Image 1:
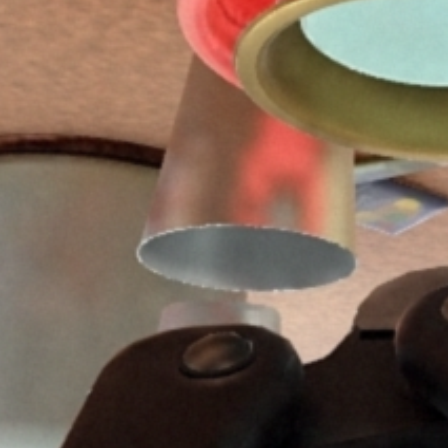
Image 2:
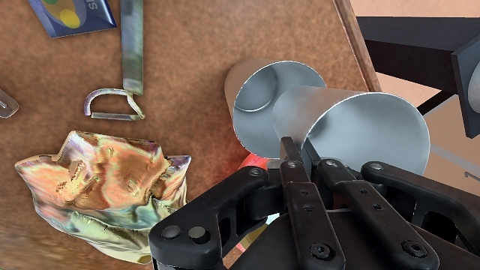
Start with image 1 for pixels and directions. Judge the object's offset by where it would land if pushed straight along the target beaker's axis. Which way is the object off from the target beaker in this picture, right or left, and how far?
Left, 10 mm

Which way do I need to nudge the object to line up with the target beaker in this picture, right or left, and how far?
Right, 10 mm

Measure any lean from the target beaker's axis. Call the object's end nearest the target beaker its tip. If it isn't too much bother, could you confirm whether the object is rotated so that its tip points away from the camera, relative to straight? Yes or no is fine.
No
